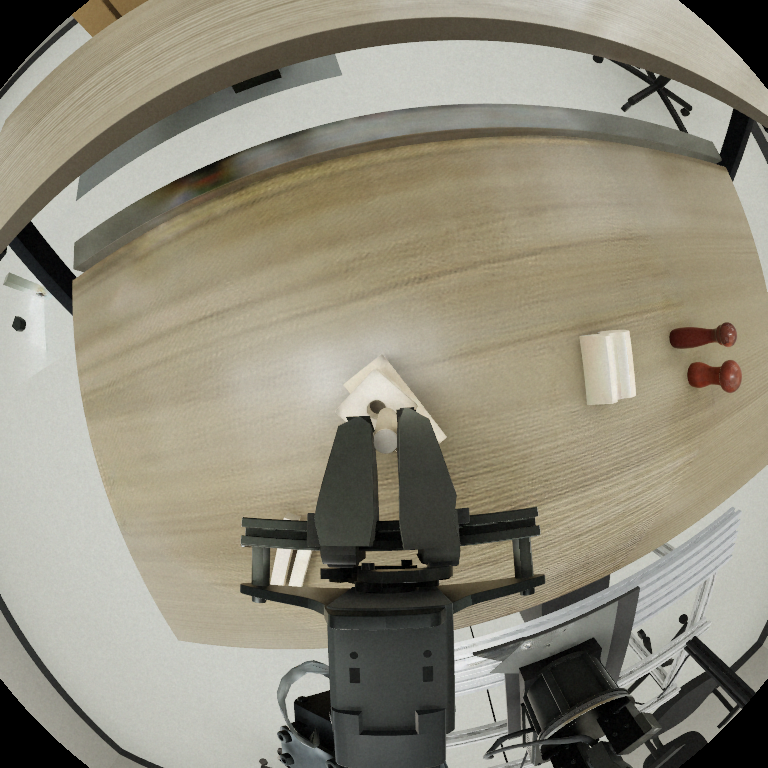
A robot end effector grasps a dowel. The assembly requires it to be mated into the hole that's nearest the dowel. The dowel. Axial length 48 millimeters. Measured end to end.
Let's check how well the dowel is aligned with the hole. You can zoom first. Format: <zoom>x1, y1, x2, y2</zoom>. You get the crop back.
<zoom>340, 360, 440, 460</zoom>
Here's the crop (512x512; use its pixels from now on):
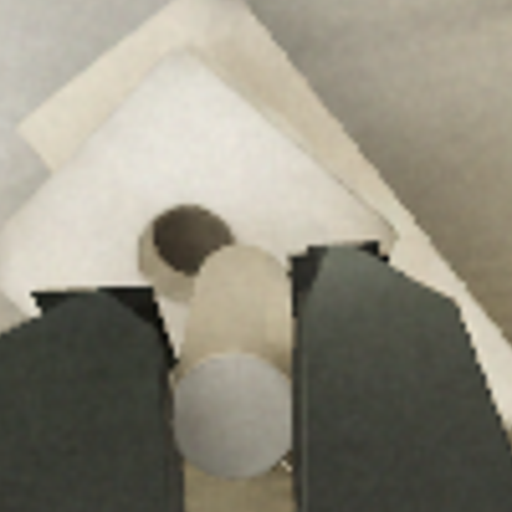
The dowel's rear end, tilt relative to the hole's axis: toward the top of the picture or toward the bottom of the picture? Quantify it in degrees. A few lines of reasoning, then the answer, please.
Leading end at (242, 290)
30 mm back along its center line: (237, 360)
If it were straight, that would be at (239, 346)
The difference has a component of 14.4 px toward the bottom of the picture
At about 12.39 px/mm, that's 14.4 / 12.39 = 1.2 mm
Its rear end leans asin(1.2 / 30) = 2° that way, so its leading end points toward the top of the picture
So: down, 2°
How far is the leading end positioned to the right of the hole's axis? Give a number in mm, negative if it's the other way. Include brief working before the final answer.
Leading end at (242, 290), hole at (187, 254)
Gap along the axis ≈ 0.4 mm
Pushed straight in, it lands at (242, 289)
Its miss has a component of 54.8 px right
Scale that way ≈ 10.35 px/mm
Offset = 54.8 / 10.35 = 5.3 mm
So: 5.3
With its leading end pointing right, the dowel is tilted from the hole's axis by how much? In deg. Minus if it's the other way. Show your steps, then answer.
Leading end at (242, 290)
30 mm back along its center line: (237, 360)
If it were straight, that would be at (239, 346)
The difference has a component of 2.2 px left
At about 12.64 px/mm, that's 2.2 / 12.64 = 0.2 mm
Its rear end leans asin(0.2 / 30) = 0° that way
So: 0
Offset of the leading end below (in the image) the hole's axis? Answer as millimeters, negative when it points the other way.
3.4
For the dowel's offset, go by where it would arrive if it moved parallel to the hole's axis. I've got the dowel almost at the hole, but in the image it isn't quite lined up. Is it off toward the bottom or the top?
bottom
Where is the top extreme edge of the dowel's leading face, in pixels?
(242, 242)
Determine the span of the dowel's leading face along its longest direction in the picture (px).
96 px
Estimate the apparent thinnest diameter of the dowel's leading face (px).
94 px
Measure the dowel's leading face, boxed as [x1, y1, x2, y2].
[194, 243, 290, 336]
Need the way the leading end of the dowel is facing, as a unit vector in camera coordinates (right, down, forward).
[0.02, -0.09, 1.00]
